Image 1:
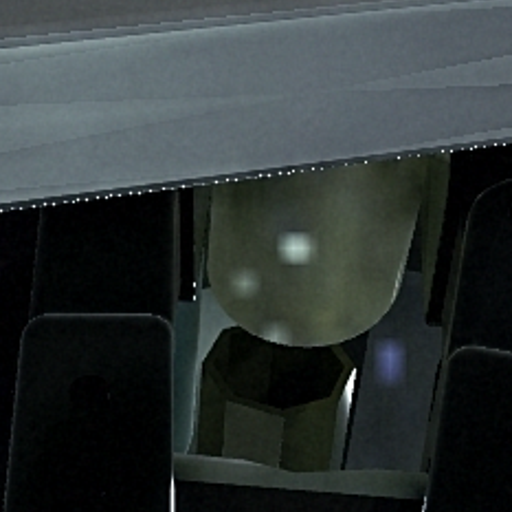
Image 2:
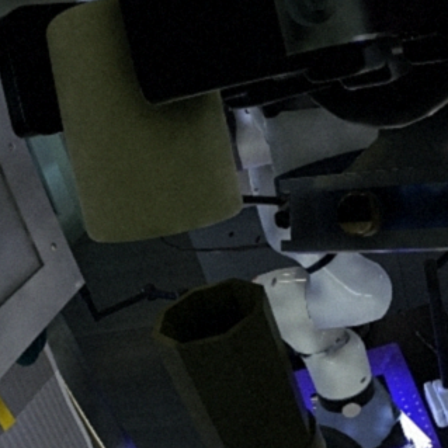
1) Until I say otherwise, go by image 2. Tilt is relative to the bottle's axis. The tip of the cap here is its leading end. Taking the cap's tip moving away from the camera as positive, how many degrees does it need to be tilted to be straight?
9.6°
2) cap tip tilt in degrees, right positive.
-9.8
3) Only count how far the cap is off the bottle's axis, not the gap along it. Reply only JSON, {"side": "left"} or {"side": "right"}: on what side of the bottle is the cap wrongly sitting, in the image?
{"side": "left"}
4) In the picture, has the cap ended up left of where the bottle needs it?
Yes
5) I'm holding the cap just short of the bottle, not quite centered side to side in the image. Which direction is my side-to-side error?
Leftward.
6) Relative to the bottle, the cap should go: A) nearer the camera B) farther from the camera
A
